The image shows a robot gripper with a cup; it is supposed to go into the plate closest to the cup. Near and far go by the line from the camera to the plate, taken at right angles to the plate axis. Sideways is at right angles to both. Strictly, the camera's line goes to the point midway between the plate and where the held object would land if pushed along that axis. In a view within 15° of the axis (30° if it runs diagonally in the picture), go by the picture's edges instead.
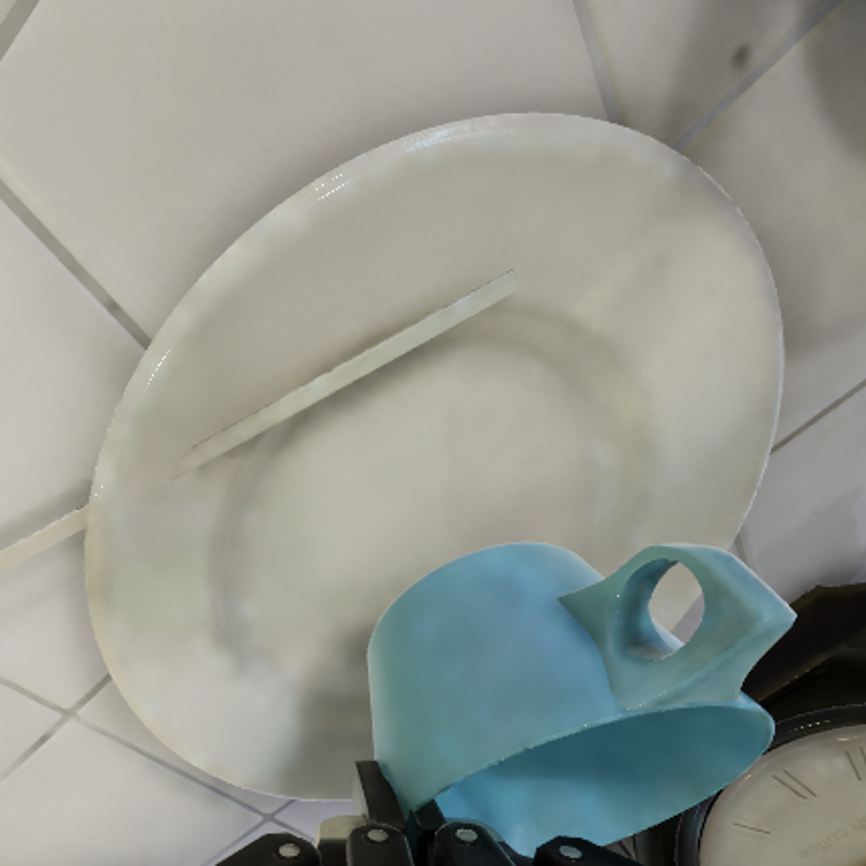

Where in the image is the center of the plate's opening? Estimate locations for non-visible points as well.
(443, 585)

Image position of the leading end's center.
(474, 624)

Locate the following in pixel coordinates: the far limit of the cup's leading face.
(511, 666)

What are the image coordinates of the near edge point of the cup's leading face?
(427, 569)

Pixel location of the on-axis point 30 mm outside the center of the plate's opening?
(489, 643)

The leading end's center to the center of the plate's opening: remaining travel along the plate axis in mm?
8.1 mm

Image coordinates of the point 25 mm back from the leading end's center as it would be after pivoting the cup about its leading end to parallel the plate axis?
(514, 674)

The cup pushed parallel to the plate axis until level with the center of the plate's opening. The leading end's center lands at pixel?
(463, 609)

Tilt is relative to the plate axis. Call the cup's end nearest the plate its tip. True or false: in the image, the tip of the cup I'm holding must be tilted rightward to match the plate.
False

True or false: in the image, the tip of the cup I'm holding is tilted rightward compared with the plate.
True

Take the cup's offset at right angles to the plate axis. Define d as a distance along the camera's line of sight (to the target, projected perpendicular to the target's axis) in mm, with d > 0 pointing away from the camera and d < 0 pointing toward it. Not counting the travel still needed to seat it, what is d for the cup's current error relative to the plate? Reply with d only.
13.9

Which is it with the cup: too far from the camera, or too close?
Too far from the camera, 13.9 mm.

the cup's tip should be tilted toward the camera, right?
no

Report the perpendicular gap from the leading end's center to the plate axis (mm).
13.9
